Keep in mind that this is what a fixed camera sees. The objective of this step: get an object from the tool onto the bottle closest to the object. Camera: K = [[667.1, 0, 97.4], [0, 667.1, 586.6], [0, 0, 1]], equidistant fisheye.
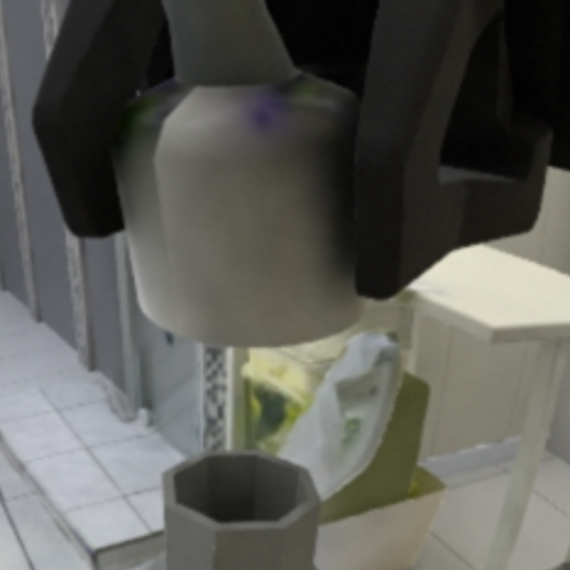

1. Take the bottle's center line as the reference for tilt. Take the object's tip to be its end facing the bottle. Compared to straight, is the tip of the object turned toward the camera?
No
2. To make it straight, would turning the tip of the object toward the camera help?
Yes
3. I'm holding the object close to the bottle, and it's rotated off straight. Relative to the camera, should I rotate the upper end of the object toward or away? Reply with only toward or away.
away
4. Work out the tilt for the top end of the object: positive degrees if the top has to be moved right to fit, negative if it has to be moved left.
+3.0°
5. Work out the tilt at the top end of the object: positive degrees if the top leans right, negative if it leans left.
-3.0°
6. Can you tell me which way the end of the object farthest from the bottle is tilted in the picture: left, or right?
Left
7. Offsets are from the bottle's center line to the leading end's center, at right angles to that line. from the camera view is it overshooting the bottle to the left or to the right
to the right
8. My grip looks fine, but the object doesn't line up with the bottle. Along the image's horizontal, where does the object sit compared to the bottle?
To the right of it.
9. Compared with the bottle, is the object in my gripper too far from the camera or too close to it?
It's too far from the camera.
